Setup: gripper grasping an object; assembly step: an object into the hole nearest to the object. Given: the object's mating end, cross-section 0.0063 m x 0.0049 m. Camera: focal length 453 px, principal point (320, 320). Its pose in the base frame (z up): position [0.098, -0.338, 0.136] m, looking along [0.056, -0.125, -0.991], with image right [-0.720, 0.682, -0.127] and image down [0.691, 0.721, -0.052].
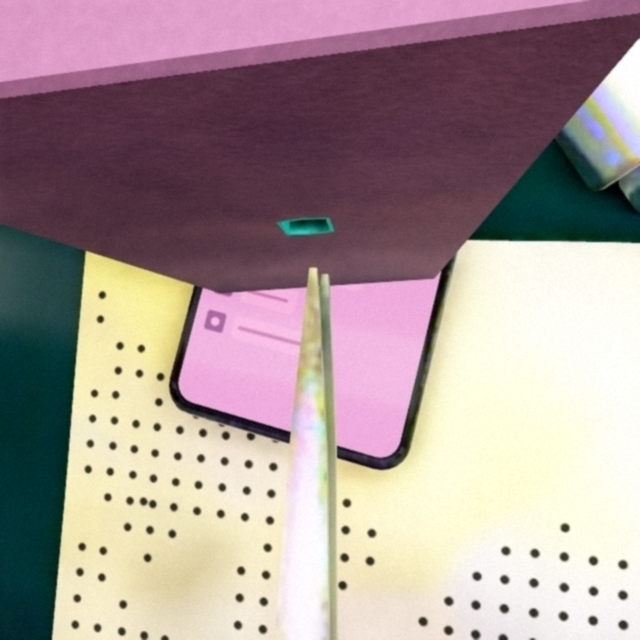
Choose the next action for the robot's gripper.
Tilt the object's back end 5° right, pivoting on its leading end. Roll it 13° clockwise, as seen from its back end. Shift the object 1.7 mm left and 6.6 mm to the near side. Then push it straight in.
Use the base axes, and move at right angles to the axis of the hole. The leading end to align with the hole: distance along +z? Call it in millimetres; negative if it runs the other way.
+6.8
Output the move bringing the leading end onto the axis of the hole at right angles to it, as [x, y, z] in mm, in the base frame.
[0.6, -0.5, 6.8]
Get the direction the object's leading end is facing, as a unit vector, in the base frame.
[-0.71, -0.70, -0.02]
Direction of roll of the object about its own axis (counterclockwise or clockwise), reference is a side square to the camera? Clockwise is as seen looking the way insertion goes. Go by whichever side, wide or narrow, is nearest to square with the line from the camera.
Counterclockwise
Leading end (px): (319, 270)
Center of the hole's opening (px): (306, 226)
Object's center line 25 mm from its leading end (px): (313, 424)
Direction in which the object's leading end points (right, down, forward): [0.04, -1.00, 0.07]
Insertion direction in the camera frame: [-0.05, -1.00, 0.06]
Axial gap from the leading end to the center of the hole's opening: 5.6 mm
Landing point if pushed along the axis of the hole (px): (317, 237)
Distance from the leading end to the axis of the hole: 6.8 mm
